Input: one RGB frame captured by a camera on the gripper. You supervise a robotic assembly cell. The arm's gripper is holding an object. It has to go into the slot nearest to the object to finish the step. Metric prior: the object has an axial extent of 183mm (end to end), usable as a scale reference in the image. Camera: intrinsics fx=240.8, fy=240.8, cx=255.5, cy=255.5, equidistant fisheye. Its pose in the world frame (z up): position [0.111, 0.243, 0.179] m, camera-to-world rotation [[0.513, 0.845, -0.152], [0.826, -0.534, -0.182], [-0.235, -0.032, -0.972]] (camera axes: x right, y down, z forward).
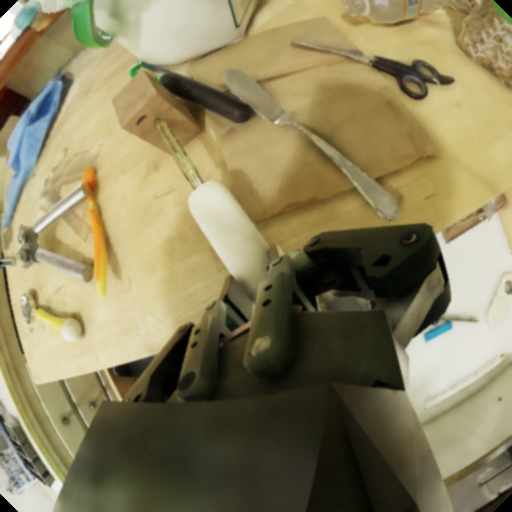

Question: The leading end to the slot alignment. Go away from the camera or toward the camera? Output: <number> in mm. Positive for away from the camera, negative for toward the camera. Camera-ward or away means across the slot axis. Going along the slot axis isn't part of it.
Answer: -2.5
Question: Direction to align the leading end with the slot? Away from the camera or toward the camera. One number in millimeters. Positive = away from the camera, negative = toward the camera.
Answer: -2.5
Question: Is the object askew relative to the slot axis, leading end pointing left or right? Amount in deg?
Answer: 4 deg left
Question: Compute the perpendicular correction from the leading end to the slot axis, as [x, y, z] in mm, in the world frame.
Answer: [0.0, -8.5, 5.4]
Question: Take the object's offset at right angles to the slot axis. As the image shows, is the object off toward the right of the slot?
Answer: Yes
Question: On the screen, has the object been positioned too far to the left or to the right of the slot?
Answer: It has been positioned too far to the right.
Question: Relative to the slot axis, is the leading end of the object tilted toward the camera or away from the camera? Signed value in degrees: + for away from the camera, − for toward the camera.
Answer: -11
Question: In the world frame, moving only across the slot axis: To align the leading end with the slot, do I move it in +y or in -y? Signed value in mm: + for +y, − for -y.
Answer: -8.5
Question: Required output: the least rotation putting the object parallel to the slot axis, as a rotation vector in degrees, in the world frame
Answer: [0, -12, -1]
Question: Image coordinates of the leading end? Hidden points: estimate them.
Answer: (154, 118)
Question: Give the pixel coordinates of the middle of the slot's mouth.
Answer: (140, 119)
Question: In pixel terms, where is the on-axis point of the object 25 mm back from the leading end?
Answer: (169, 140)
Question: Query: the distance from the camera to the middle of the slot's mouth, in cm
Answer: 19.5 cm
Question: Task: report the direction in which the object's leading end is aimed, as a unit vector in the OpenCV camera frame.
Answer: [-0.56, -0.83, -0.05]
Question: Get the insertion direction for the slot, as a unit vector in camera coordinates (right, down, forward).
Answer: [-0.51, -0.84, 0.15]
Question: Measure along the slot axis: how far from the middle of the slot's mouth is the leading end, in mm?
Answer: 3.5 mm
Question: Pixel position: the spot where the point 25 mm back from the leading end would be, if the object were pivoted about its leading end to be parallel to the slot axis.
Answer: (165, 137)
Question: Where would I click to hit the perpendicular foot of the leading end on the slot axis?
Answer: (141, 122)
